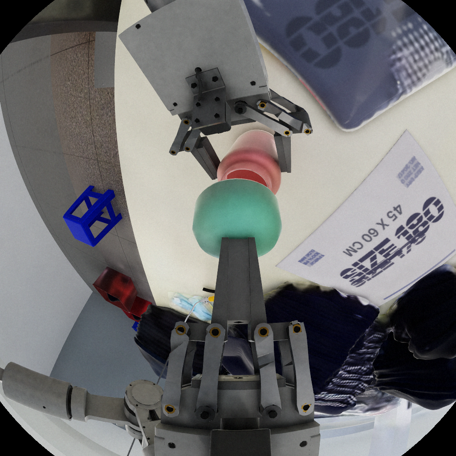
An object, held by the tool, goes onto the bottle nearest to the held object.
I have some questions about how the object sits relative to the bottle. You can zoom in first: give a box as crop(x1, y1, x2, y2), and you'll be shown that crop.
crop(180, 120, 320, 260)
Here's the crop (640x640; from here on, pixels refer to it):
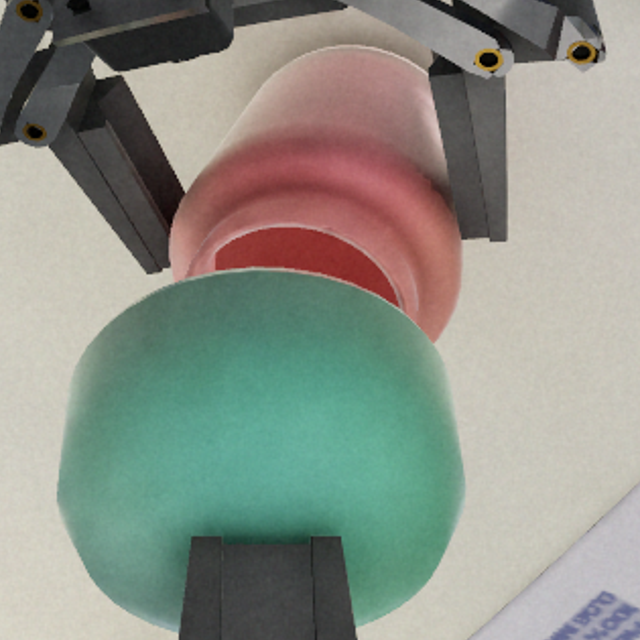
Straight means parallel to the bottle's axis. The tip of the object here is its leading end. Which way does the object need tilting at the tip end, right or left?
Right
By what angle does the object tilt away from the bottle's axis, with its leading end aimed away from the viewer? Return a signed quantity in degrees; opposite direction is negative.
-4
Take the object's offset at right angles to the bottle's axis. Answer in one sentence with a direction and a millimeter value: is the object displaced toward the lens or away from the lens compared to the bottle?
It is displaced 9 mm toward the lens.
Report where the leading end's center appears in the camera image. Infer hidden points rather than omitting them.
(259, 409)
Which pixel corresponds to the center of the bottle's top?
(295, 319)
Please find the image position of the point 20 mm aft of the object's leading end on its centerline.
(261, 489)
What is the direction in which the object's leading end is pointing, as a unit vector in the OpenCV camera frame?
[0.02, -0.78, 0.63]
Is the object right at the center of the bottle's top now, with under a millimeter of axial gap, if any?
no
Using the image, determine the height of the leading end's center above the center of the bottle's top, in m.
0.047
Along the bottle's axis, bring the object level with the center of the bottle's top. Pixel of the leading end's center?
(301, 288)
